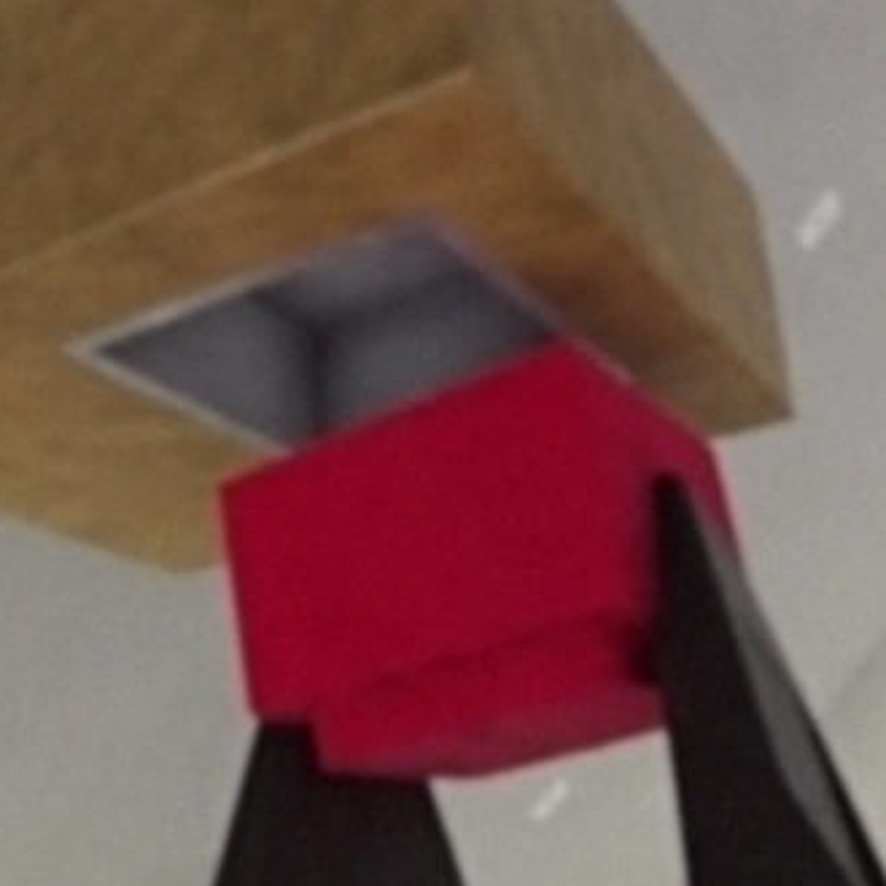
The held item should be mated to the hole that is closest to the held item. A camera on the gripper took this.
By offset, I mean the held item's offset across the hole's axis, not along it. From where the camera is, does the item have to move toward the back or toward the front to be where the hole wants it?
front
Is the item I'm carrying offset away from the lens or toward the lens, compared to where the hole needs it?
It's offset away from the lens.
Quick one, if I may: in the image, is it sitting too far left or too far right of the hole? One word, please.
right
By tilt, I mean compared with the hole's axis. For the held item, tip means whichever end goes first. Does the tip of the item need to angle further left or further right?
Further right
